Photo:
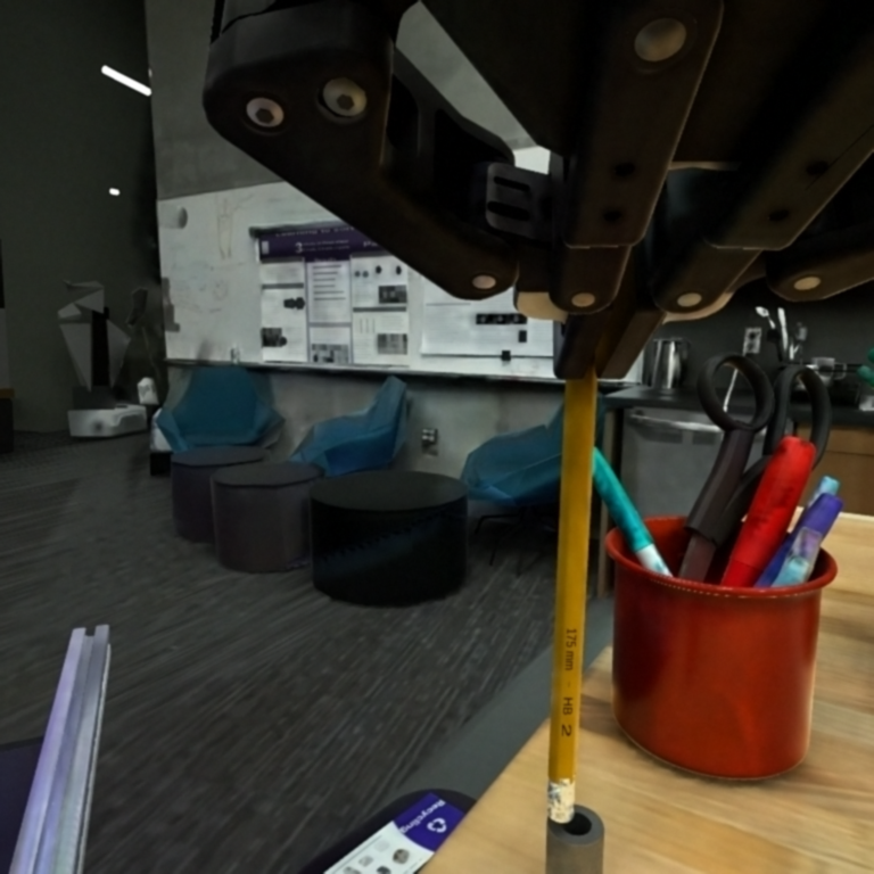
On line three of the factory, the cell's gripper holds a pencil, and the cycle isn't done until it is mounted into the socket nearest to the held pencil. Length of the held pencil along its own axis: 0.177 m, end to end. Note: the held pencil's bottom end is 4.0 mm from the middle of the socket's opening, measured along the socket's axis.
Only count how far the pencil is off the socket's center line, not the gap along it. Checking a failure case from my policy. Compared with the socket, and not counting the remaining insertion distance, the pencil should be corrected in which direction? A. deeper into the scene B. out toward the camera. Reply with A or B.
A

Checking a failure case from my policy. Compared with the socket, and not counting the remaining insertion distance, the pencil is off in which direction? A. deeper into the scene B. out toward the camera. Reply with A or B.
B

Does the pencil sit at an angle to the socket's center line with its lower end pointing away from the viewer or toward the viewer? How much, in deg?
Away, 1°

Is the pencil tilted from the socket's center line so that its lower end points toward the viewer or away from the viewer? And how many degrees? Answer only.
Away, 1°

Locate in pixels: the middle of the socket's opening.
[575, 823]

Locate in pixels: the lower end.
[560, 813]

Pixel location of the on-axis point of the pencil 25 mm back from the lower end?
[564, 736]

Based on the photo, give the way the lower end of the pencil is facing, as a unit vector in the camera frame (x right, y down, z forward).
[0.00, 0.98, 0.20]

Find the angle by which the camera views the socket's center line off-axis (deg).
51°

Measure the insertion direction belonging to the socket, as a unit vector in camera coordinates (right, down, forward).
[0.01, 0.98, 0.18]

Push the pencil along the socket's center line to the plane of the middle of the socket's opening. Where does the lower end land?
[560, 825]
